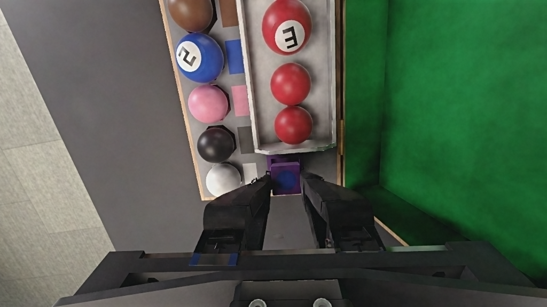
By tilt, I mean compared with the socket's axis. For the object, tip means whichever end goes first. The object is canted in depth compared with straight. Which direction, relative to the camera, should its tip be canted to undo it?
Toward the camera
